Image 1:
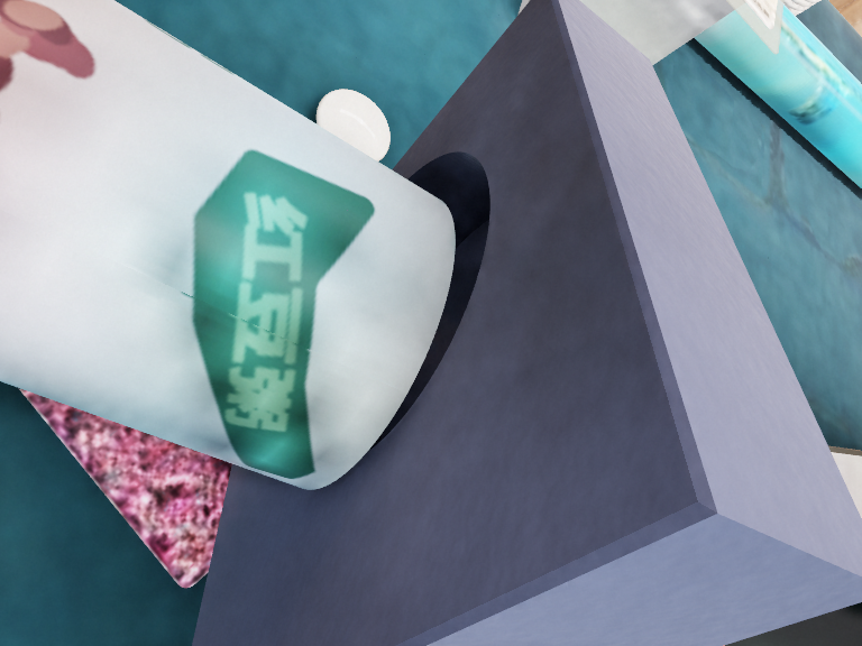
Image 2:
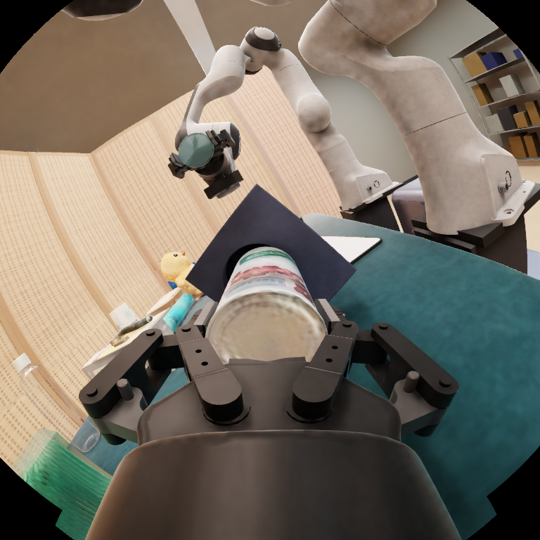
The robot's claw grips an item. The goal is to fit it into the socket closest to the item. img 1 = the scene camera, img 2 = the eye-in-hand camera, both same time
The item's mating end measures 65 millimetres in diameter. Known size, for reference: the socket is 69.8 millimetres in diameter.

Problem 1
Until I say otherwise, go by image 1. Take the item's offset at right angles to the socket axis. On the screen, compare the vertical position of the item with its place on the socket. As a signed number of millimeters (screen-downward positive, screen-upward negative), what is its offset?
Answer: +8.2 mm
